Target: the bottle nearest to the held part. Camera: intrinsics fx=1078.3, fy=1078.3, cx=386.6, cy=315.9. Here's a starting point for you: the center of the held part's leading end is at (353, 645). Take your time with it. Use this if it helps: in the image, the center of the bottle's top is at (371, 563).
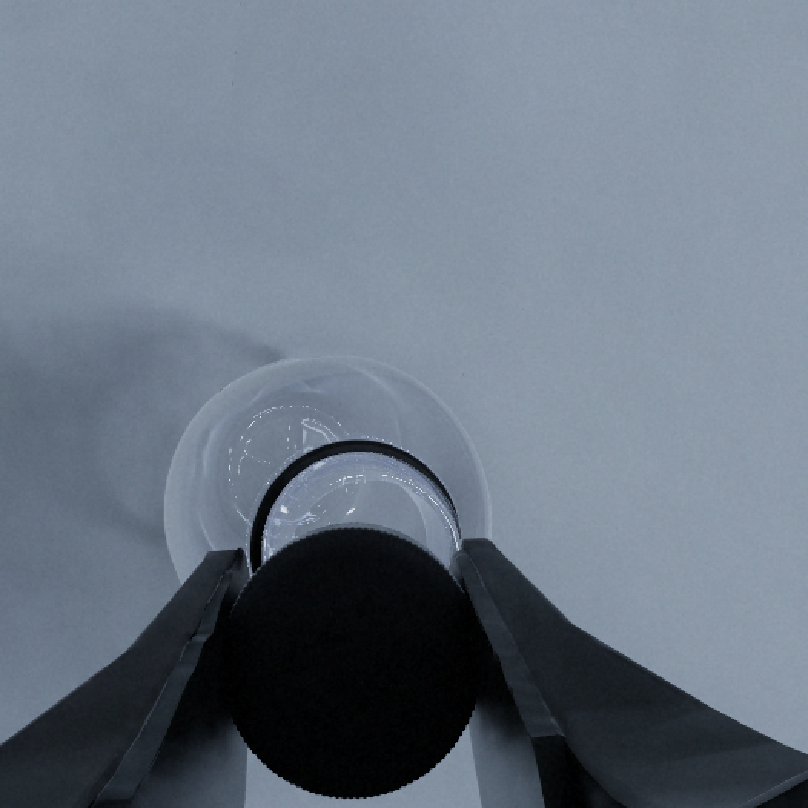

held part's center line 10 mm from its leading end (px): (352, 657)
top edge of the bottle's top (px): (371, 468)
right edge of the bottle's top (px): (463, 561)
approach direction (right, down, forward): [-0.15, 0.06, 0.99]
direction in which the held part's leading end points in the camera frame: [-0.02, 0.17, 0.99]
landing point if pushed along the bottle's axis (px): (347, 632)
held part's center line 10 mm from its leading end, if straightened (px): (363, 666)
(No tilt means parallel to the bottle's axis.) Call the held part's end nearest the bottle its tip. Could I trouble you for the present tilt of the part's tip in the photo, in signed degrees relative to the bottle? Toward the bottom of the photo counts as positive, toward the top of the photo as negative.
+5.9°
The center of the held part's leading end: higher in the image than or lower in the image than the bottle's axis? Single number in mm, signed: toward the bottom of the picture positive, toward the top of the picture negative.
9
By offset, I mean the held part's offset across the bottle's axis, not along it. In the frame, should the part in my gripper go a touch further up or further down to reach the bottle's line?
up
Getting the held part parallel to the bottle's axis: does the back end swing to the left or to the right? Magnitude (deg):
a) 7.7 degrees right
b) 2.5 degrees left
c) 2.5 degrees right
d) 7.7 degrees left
a
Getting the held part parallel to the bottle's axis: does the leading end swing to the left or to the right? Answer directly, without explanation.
left
